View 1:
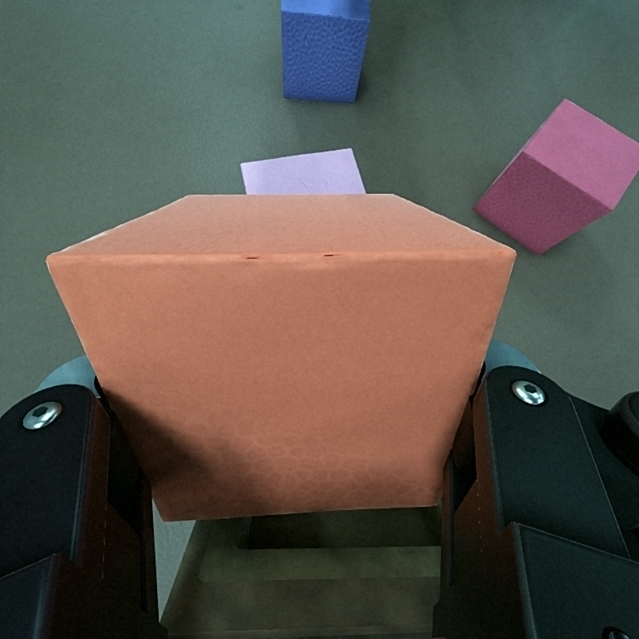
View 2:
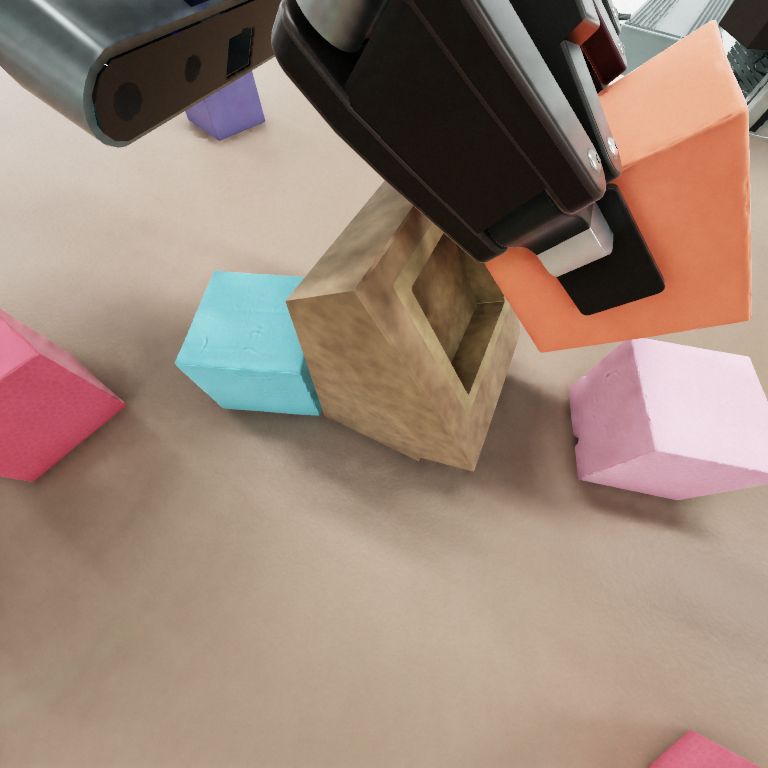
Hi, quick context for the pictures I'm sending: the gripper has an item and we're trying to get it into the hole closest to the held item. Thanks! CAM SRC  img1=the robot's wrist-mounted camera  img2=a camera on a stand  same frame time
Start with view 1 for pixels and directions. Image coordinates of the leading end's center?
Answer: [302, 414]
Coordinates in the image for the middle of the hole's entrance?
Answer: [352, 455]
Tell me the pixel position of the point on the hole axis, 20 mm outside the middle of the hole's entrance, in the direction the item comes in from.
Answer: [357, 404]
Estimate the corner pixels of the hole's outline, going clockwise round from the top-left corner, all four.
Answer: [265, 402], [413, 404], [500, 545], [236, 549]
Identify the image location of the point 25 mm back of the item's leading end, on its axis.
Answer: [299, 347]
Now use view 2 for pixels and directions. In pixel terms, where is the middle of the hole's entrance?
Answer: [469, 296]
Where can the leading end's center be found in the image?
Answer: [522, 255]
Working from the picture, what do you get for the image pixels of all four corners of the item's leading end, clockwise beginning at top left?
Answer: [506, 151], [556, 265], [537, 357], [468, 239]
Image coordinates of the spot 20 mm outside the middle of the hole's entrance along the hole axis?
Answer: [516, 292]
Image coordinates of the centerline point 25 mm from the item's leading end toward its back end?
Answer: [591, 228]
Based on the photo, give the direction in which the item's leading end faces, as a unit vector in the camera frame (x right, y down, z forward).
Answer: [-0.68, 0.09, 0.72]
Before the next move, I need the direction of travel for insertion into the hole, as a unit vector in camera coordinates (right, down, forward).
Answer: [-0.77, -0.08, 0.63]
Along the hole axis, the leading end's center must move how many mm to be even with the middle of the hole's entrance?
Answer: 19.0 mm
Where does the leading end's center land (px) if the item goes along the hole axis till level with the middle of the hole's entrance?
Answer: [478, 262]
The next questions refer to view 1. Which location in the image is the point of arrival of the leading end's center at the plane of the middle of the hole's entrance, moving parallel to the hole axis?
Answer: [300, 464]
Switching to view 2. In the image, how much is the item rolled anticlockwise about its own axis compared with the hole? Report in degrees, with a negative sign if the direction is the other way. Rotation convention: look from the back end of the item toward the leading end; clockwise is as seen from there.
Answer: 1
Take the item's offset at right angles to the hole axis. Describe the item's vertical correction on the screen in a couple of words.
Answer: Move it down
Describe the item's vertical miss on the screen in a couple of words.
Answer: Too far up
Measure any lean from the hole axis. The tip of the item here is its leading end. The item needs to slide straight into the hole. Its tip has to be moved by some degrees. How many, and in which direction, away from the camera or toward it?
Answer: 4 degrees, toward the camera.
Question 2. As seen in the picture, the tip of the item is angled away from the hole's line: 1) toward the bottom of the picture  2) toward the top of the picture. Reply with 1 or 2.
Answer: 1
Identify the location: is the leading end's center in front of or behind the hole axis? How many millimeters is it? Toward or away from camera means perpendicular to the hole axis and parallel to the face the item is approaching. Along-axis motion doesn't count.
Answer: 11.8 mm behind
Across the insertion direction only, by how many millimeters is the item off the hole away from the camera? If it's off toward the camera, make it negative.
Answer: +11.8 mm
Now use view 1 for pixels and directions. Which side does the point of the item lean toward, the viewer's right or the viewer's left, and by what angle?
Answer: The viewer's right, 2°
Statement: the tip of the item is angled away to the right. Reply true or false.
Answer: true
